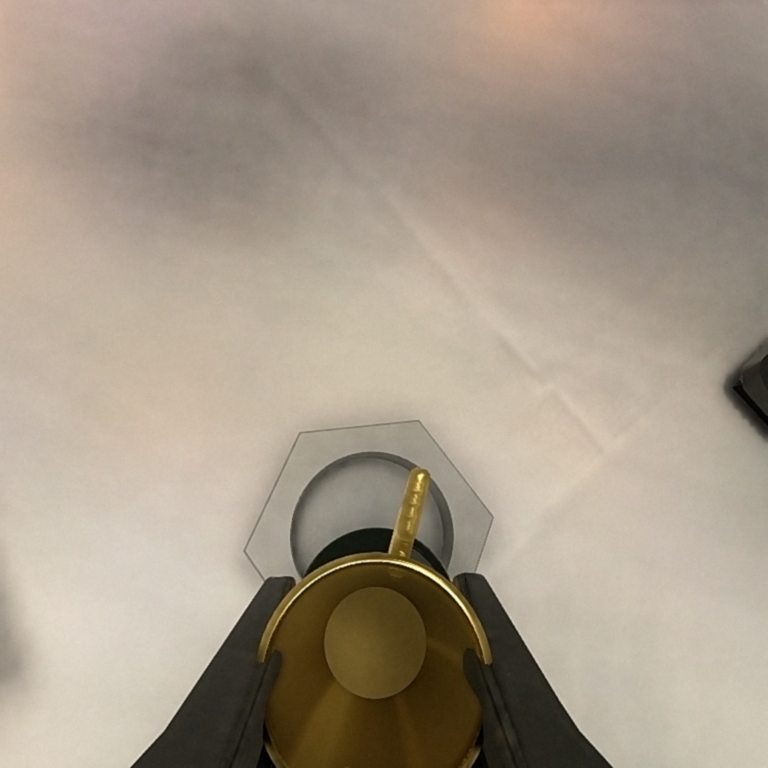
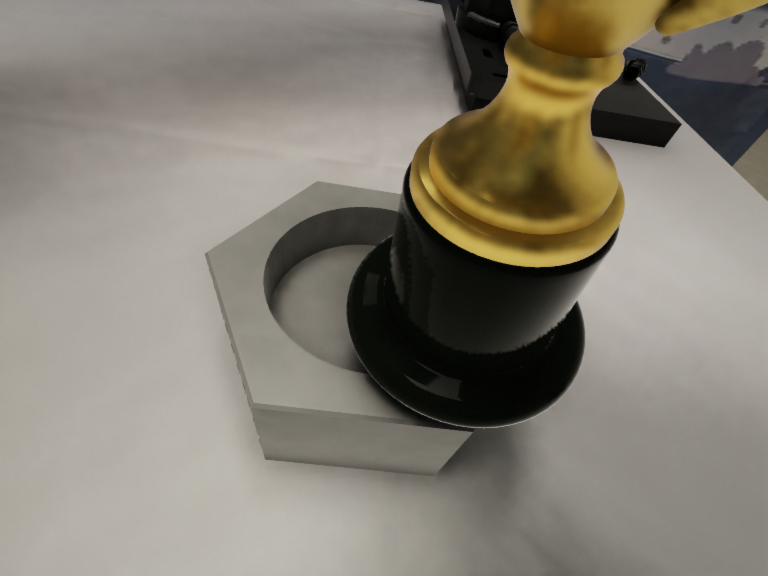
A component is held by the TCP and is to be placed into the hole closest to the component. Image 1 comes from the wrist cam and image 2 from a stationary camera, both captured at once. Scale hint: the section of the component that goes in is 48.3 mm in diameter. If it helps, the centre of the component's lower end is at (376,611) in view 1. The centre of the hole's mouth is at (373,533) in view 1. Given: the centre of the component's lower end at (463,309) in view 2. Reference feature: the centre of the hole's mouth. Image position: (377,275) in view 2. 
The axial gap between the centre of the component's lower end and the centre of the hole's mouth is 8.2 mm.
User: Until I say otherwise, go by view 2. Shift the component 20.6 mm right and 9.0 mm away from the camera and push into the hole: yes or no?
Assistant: No. That move goes the wrong way. Swing the component's back end 4° right and 6° away from the camera, pivoting on its leading end. Move the component 20.6 mm left and 9.0 mm away from the camera. Then guide it straight in.
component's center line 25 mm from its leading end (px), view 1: (375,620)
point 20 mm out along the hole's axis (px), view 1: (381,532)
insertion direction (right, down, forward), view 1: [-0.13, 0.28, 0.95]
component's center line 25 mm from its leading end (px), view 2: (497,221)
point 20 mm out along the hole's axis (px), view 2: (390,210)
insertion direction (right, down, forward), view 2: [-0.15, 0.64, 0.75]
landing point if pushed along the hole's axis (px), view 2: (452,331)
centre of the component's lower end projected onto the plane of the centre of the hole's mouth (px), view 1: (373,608)
